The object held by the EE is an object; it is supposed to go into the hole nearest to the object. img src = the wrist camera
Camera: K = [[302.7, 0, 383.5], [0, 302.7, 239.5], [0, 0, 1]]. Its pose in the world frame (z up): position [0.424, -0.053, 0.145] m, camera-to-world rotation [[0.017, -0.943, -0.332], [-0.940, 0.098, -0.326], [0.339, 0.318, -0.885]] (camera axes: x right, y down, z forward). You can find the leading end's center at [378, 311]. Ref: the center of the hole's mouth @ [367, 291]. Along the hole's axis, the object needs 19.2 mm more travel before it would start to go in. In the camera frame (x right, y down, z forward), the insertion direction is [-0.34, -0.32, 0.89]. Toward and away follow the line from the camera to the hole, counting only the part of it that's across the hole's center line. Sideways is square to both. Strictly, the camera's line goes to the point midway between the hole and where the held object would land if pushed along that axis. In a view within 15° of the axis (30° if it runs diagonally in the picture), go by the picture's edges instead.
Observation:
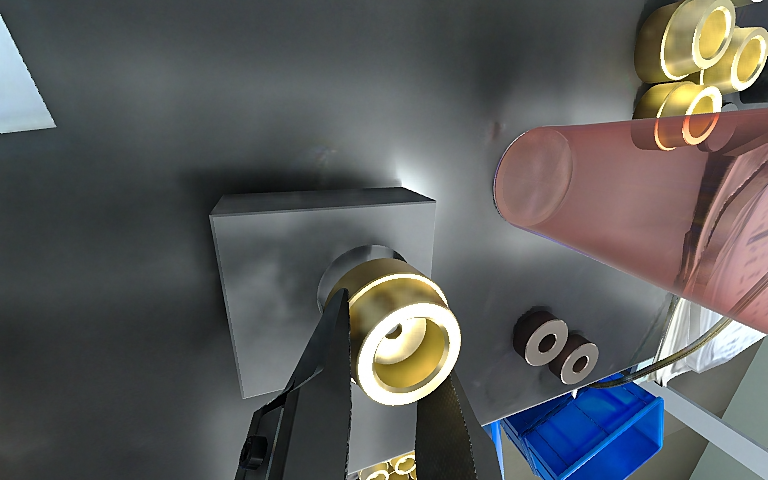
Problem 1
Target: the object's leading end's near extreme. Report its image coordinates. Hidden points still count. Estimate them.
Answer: [351, 267]
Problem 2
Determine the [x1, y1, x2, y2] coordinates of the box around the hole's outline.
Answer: [317, 245, 412, 334]
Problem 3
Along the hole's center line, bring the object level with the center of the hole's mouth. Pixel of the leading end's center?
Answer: [363, 286]
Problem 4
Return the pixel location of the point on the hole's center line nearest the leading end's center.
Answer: [382, 316]
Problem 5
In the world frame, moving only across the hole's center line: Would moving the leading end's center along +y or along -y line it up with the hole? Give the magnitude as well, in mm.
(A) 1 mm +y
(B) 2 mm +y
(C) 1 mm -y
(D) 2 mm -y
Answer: D
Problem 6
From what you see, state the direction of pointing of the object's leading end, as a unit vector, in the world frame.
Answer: [-0.07, 0.03, -1.00]
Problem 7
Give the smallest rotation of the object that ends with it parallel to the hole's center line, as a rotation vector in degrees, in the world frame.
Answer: [-2, -4, 0]
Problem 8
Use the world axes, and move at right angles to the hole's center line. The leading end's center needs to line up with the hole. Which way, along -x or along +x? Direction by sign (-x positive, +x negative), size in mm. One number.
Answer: 3
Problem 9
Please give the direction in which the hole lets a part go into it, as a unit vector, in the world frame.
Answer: [0.00, 0.00, -1.00]
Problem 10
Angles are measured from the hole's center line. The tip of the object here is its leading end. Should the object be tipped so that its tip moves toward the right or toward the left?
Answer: Its tip should move toward the right.
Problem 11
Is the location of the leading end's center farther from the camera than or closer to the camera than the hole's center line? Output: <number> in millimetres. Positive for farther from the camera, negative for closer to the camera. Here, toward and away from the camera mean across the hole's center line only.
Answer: -3
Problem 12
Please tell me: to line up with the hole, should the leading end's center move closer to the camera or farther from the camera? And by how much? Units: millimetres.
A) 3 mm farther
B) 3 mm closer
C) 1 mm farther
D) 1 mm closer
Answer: A
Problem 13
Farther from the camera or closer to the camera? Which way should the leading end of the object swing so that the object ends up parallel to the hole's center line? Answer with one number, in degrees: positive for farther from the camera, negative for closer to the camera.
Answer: -3
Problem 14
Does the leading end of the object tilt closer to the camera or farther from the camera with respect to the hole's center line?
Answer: farther
